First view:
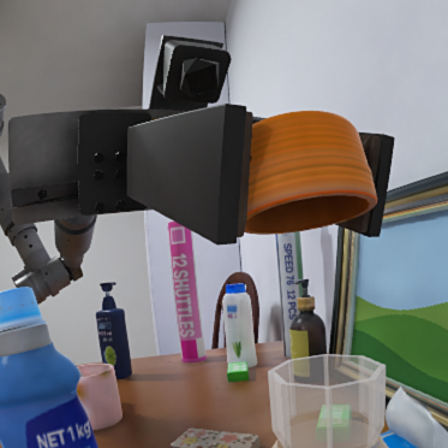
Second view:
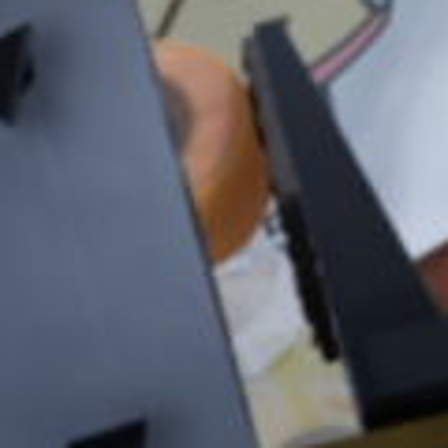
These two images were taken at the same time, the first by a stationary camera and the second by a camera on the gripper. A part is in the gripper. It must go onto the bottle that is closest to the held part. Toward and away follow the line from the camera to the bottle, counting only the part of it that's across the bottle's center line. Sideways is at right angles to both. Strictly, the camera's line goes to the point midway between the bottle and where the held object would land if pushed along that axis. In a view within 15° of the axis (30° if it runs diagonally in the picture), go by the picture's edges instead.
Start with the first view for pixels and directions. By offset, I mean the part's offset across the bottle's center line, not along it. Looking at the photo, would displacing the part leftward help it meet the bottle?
No
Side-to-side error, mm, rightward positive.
-2 mm
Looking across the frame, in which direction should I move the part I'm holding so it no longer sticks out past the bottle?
To the right.
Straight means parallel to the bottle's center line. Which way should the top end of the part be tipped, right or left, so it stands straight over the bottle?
It should be tipped right.
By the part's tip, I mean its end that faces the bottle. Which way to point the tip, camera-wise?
Away from the camera.
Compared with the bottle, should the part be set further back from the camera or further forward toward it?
Further forward
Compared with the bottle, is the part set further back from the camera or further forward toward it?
Further back
